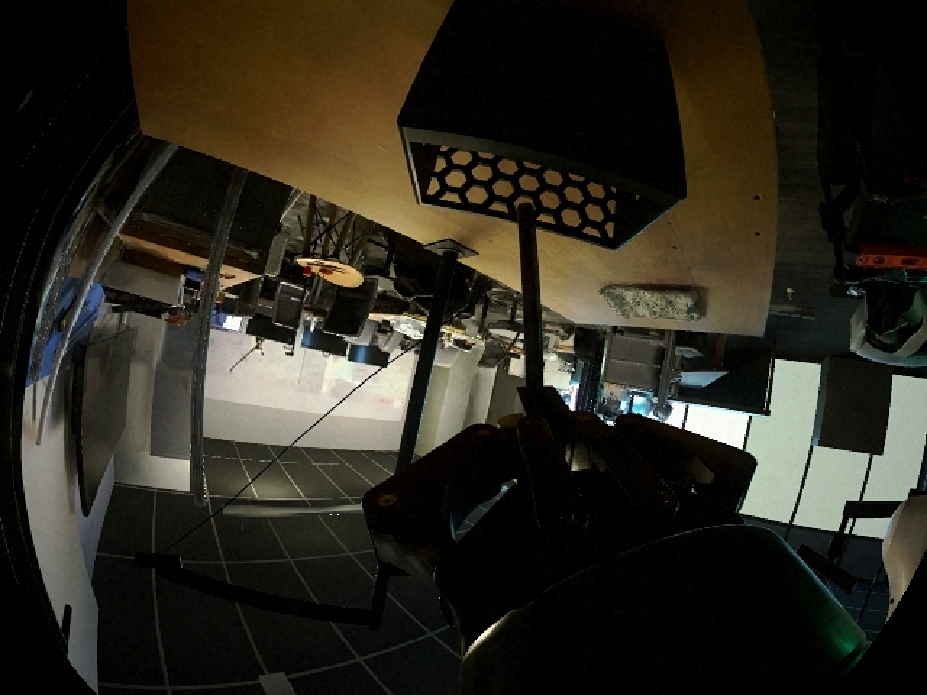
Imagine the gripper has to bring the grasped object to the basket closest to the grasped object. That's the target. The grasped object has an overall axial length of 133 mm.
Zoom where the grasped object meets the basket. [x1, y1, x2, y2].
[310, 0, 760, 450]
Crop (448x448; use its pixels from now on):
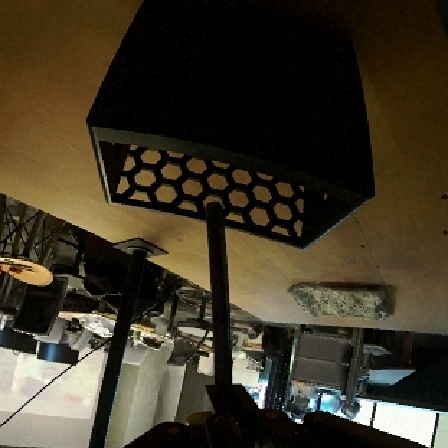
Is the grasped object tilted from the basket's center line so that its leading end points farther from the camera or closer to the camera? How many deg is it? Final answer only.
4 degrees closer
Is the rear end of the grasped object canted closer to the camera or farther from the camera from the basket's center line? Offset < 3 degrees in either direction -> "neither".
Farther
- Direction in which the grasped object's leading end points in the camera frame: [-0.03, -1.00, 0.02]
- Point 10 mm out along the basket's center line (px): (217, 213)
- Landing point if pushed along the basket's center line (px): (214, 199)
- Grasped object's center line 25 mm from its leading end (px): (217, 247)
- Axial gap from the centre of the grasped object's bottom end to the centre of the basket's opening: 2 mm
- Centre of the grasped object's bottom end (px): (213, 203)
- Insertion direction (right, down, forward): [0.21, -0.98, 0.07]
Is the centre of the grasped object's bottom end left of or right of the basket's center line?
Left
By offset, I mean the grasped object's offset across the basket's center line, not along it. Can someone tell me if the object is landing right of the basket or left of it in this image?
It's landing left of it.
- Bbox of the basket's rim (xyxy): [98, 140, 355, 247]
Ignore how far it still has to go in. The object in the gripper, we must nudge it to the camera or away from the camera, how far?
To the camera, 3 mm.
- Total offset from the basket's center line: 4 mm
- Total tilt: 14 degrees
